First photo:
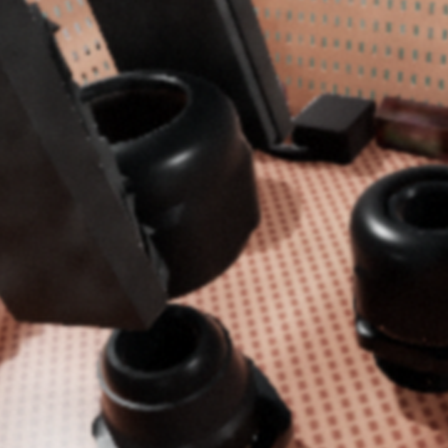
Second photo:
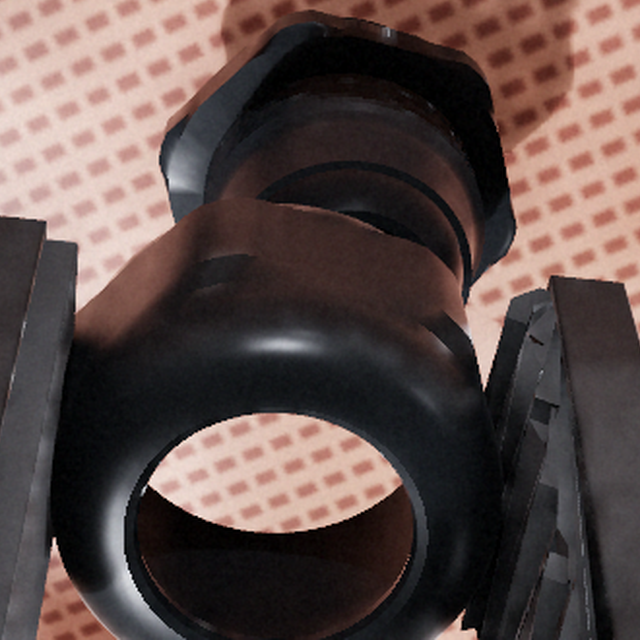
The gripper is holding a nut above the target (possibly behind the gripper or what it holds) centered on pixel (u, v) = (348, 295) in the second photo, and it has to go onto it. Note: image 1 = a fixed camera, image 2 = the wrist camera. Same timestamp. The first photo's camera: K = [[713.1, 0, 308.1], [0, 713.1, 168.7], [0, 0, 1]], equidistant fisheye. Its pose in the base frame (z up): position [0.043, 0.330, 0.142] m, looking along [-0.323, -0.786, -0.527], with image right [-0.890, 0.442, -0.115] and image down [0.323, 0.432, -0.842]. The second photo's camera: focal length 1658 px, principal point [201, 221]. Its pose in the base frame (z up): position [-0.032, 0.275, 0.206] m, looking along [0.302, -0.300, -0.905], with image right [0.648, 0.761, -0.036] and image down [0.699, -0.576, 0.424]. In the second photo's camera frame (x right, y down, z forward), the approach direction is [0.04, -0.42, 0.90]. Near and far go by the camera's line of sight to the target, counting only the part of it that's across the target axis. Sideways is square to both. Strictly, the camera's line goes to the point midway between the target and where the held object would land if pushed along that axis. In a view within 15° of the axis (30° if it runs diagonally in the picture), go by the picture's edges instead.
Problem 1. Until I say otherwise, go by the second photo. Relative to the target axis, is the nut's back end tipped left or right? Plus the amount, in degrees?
Right, 0.2°
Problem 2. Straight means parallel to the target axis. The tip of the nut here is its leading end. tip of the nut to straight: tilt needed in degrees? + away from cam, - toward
-2.1°
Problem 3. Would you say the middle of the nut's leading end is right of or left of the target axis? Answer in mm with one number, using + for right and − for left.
-7.9
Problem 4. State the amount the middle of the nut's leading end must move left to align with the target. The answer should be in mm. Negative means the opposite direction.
-7.9
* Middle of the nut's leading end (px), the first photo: [149, 237]
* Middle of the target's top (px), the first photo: [157, 338]
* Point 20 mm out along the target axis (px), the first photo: [129, 257]
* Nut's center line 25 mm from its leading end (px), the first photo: [119, 115]
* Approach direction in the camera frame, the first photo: [0.11, 0.84, 0.53]
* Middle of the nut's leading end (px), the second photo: [273, 383]
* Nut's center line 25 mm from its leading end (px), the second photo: [275, 529]
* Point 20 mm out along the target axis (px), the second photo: [357, 393]
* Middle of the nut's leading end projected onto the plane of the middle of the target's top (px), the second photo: [273, 295]
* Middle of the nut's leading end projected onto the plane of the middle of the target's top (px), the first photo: [172, 310]
